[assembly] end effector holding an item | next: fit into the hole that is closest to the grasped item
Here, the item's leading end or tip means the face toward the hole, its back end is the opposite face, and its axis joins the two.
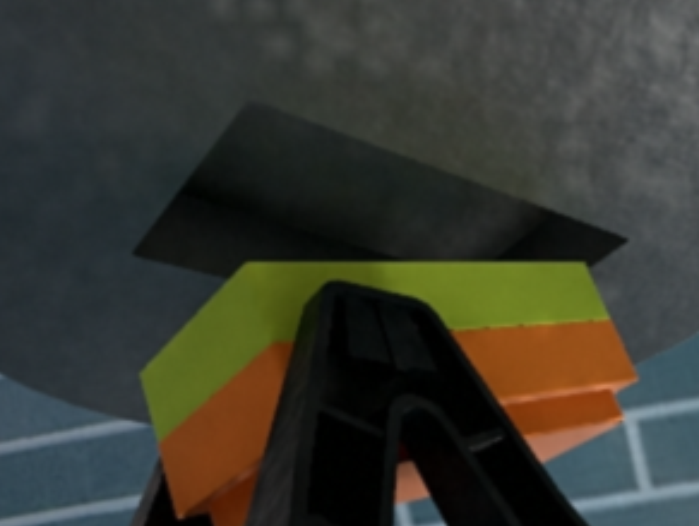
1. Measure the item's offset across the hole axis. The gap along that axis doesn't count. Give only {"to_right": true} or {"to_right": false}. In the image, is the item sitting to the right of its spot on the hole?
{"to_right": false}
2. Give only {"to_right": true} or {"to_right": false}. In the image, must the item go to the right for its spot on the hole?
{"to_right": true}
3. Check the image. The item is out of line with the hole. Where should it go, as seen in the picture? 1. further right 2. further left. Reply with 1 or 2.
1
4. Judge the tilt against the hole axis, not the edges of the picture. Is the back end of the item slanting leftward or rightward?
It slants rightward.
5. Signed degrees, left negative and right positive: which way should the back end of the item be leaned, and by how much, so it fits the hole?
-11°
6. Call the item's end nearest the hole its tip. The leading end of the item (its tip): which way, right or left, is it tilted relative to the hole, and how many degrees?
Left, 11°
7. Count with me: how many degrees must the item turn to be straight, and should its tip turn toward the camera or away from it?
11 degrees, away from the camera.
